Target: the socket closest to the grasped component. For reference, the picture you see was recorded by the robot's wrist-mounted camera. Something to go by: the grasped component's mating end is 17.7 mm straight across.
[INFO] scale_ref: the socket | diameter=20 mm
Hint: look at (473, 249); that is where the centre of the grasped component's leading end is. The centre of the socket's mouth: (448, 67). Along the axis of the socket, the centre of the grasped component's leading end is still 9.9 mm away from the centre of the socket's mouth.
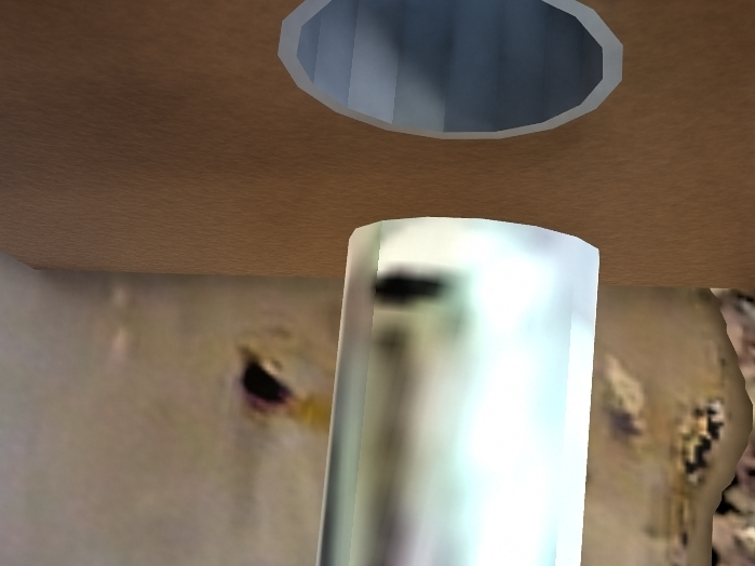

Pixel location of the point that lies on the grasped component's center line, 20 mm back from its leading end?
(450, 533)
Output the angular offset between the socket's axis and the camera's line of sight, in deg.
62 deg
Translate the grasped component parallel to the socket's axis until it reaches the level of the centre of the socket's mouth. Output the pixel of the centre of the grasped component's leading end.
(482, 123)
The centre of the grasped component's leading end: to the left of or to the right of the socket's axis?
Right
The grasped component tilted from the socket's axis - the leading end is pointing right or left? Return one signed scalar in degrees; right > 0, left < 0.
0
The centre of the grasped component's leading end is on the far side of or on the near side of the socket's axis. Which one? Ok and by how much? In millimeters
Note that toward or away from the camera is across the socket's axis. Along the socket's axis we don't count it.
Far side, 8 mm
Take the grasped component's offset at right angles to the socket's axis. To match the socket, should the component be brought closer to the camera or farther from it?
Closer
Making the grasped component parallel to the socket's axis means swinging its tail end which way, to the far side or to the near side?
Near side
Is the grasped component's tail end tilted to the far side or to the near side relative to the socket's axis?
Far side
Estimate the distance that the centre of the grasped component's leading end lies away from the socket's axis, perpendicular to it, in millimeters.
9 mm
